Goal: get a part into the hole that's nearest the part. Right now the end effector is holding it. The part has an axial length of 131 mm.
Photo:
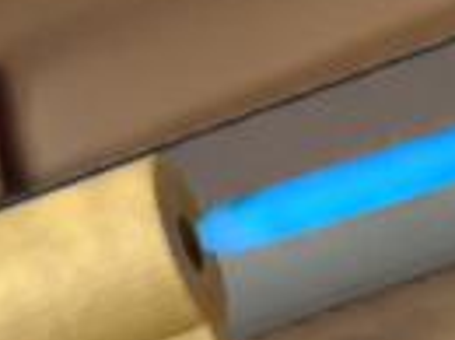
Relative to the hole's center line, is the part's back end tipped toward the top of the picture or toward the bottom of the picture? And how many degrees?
2° down

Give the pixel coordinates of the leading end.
[199, 236]

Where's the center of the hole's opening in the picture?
[190, 243]

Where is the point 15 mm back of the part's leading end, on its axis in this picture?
[328, 195]

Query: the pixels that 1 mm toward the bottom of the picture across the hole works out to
9.1

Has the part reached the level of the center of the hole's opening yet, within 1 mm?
yes

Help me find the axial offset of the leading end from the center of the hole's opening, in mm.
0.7

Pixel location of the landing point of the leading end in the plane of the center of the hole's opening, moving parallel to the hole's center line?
[193, 239]
